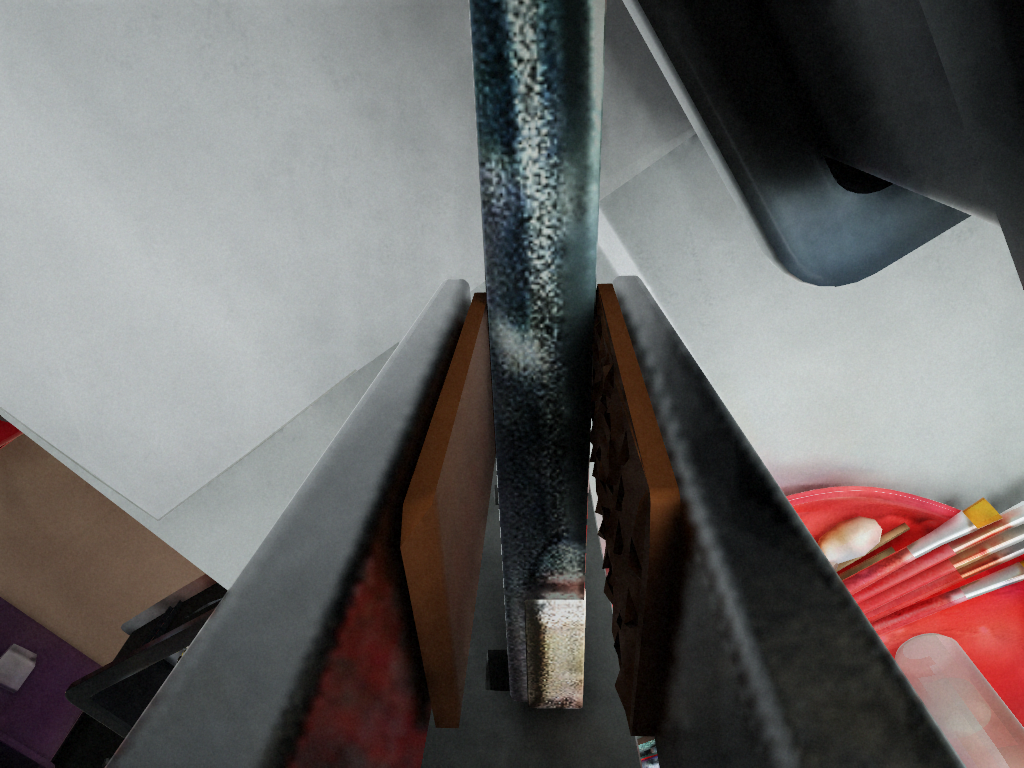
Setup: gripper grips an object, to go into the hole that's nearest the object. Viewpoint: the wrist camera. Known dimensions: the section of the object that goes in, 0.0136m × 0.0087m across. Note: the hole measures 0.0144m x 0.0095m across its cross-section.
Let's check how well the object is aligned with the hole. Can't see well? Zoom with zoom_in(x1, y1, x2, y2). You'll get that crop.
zoom_in(420, 468, 720, 768)
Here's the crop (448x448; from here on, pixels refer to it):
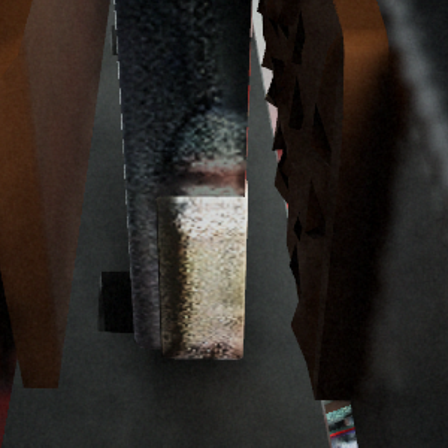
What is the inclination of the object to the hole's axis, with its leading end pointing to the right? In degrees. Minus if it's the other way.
0
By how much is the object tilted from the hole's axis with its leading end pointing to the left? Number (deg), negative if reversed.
0
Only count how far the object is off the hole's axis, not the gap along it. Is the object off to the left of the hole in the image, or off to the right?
It's off to the right.
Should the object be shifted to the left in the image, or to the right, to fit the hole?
It should be shifted to the left.
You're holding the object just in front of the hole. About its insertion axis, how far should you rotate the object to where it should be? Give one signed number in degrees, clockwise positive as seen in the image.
-2°
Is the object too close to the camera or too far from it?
Too close
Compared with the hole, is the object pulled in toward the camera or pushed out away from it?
Pulled in
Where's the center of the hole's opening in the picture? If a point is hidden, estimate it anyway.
[151, 300]
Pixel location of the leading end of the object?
[190, 332]
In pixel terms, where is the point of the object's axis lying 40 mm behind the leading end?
[187, 91]
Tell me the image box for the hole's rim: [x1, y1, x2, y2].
[97, 269, 207, 333]
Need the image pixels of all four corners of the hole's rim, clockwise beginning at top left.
[99, 271], [203, 269], [207, 331], [97, 333]
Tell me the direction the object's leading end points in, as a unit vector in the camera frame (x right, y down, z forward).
[0.03, 0.89, 0.46]
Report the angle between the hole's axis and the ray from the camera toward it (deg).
37°
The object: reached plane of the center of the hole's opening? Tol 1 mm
Yes
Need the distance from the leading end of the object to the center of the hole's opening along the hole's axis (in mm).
0.6 mm
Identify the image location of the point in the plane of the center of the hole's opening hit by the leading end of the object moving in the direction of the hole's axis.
[190, 335]
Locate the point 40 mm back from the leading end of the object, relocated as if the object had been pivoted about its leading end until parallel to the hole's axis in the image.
[187, 93]
